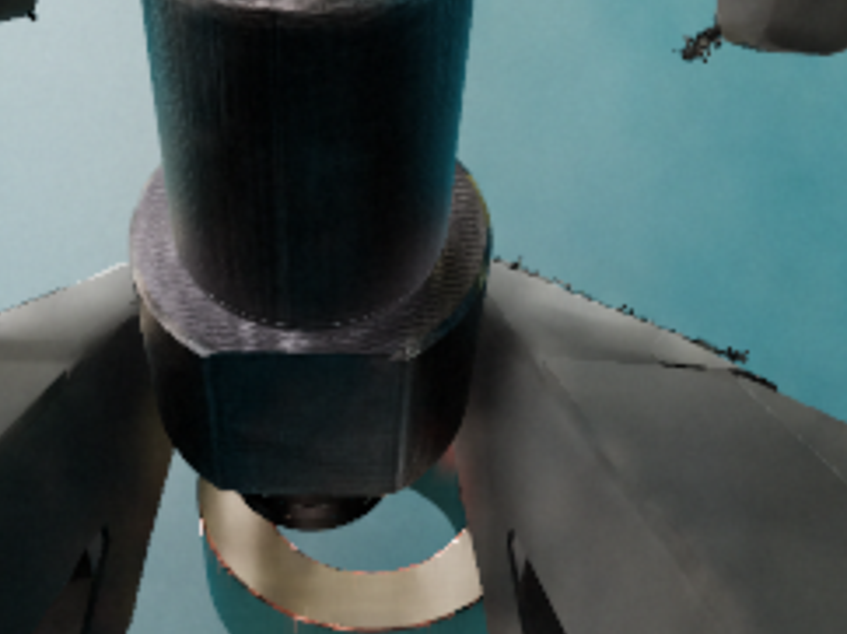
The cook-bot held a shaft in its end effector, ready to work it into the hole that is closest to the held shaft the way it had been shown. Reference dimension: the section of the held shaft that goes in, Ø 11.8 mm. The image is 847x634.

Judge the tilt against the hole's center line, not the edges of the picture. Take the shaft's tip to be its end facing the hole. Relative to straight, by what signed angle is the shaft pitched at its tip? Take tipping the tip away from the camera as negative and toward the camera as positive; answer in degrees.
-7.1°
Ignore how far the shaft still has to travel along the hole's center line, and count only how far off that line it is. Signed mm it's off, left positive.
4.2 mm
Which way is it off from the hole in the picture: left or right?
Left
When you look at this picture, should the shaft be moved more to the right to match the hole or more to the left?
right
